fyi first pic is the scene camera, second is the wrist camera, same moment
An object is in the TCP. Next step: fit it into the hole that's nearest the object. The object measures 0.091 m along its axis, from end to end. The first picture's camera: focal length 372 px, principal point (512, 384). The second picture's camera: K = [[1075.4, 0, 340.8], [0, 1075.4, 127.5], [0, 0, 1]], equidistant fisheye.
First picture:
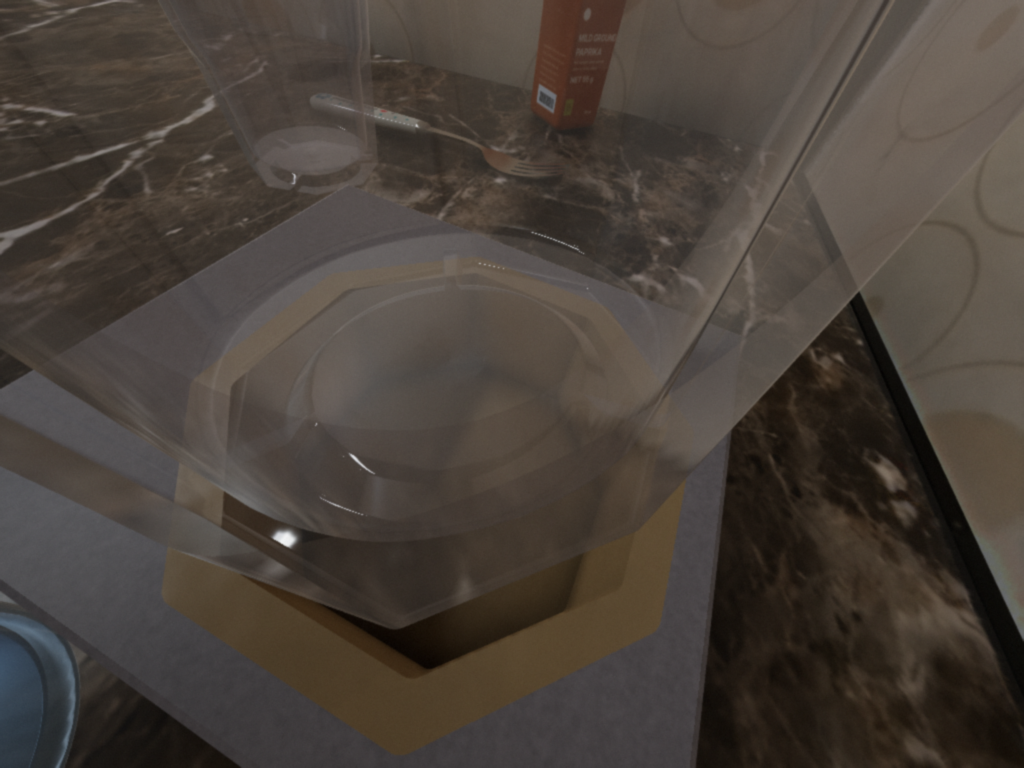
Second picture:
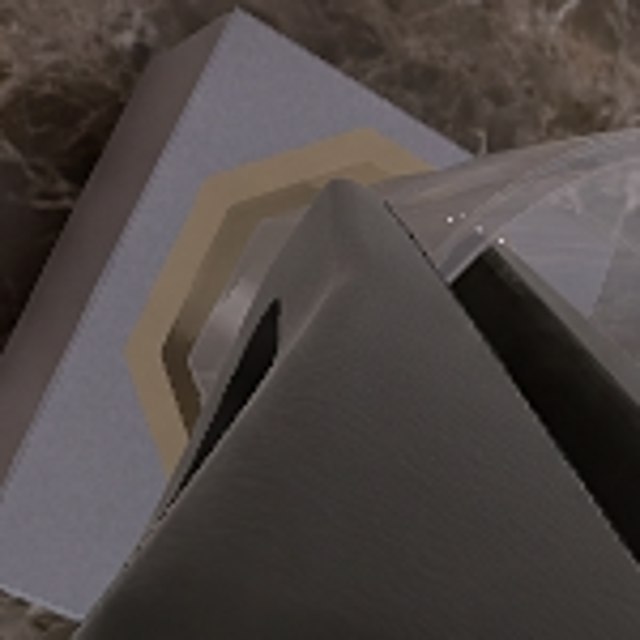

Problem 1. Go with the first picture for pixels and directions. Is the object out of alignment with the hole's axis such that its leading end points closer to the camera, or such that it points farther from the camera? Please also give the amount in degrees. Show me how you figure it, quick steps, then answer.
If it were straight, the object would be seen about 37° from end-on
It's seen about 46° from end-on
Its back end leans 46 - 37 = 9° farther from the camera, so its leading end points closer to the camera
=> Closer, 9°
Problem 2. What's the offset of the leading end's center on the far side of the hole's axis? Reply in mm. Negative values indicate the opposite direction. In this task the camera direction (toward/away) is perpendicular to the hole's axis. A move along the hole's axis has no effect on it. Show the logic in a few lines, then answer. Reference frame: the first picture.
The first picture: leading end at (451, 374), hole at (454, 407)
The second picture: leading end at (376, 367), hole at (355, 361)
Let g be the gap along the axis, d the offset away from the first picture's camera, and s the offset to the right in the first picture
s ≈ -0.4 mm
In the first picture it looks 5.0 mm out along the axis: 0.53 g + 0.85 d + 0.01 s = 5.0
In the second picture it looks 3.8 mm out along the axis: 0.46 g - 0.86 d - 0.22 s = 3.8
Solving: g = 8.8 mm, d = 0.4 mm
=> +0.4
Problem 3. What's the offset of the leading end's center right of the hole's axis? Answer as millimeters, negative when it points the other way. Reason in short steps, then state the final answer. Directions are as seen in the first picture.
Leading end at (451, 374), hole at (454, 407)
Gap along the axis ≈ 8.8 mm
Pushed straight in, it lands at (452, 405)
Its miss has a component of 2.5 px left
Scale that way ≈ 5.86 px/mm
Offset = 2.5 / 5.86 = 0.4 mm
=> -0.4
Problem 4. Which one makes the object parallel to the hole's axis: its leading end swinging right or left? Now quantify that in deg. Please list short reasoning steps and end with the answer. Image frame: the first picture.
Leading end at (451, 374)
30 mm back along its center line: (409, 152)
If it were straight, that would be at (447, 172)
The difference has a component of 39.2 px left
At about 11.1 px/mm, that's 39.2 / 11.1 = 3.5 mm
Its back end leans asin(3.5 / 30) = 7° that way, so its leading end points right
=> Left, 7°
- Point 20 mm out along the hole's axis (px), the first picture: (453, 325)
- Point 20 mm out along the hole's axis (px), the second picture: (410, 368)
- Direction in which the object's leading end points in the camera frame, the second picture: [-0.31, 0.00, 0.95]
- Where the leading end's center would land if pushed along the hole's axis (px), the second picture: (353, 363)
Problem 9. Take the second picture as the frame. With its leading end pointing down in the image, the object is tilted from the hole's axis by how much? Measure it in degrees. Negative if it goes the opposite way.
-9
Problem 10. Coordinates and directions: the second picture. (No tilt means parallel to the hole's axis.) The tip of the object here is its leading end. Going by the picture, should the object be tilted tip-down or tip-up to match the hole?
tip-down
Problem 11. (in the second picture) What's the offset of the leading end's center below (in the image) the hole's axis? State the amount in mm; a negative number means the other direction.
+0.5
